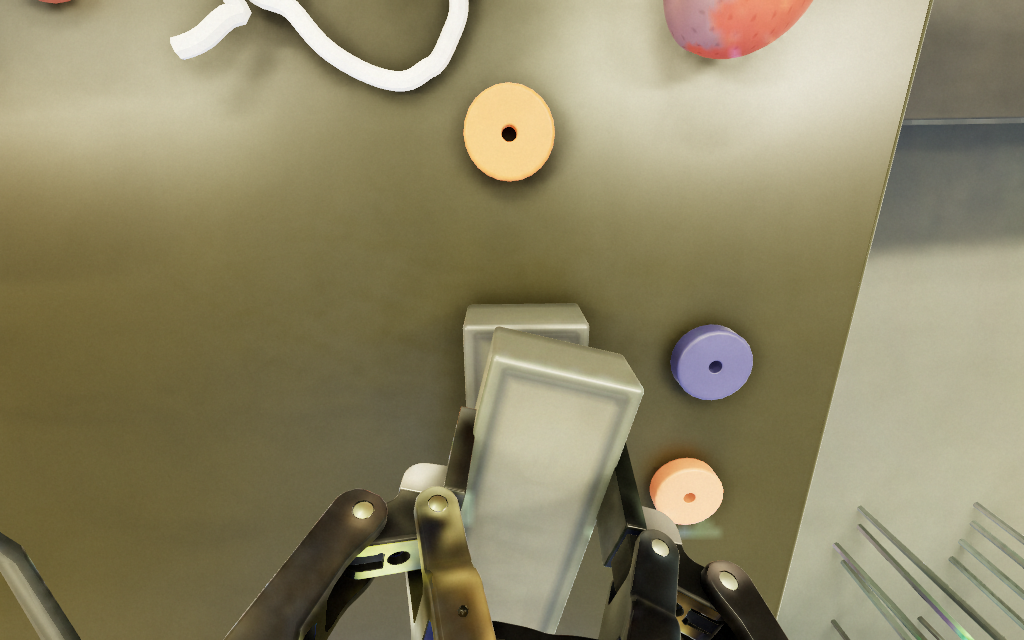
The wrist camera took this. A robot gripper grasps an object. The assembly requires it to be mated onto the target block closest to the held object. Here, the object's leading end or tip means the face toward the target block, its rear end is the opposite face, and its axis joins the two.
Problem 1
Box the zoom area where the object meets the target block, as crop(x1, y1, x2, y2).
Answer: crop(280, 160, 760, 640)
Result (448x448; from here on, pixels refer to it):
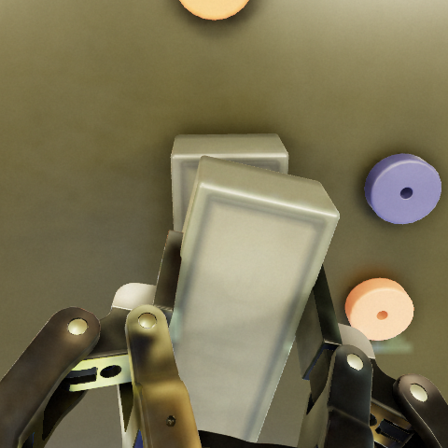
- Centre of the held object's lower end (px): (224, 294)
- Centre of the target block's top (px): (229, 280)
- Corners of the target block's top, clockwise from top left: (169, 154), (290, 152), (277, 381), (179, 384)
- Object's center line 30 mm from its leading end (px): (225, 344)
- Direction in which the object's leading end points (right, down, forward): [0.00, -0.31, 0.95]
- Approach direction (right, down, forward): [-0.02, -0.32, 0.95]
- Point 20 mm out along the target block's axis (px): (231, 308)
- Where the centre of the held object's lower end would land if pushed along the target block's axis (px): (223, 281)
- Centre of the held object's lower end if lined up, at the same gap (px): (230, 292)
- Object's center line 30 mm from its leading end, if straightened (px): (227, 345)
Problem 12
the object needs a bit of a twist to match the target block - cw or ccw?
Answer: ccw
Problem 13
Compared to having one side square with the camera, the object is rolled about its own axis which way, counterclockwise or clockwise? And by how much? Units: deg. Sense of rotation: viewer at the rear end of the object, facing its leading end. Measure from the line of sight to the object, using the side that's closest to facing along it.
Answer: Clockwise, 16 degrees
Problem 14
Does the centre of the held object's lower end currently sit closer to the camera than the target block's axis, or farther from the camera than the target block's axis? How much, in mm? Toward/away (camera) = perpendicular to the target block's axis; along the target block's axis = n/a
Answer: Farther, 1 mm
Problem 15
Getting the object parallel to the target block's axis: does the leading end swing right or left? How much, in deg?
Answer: Left, 1 degree
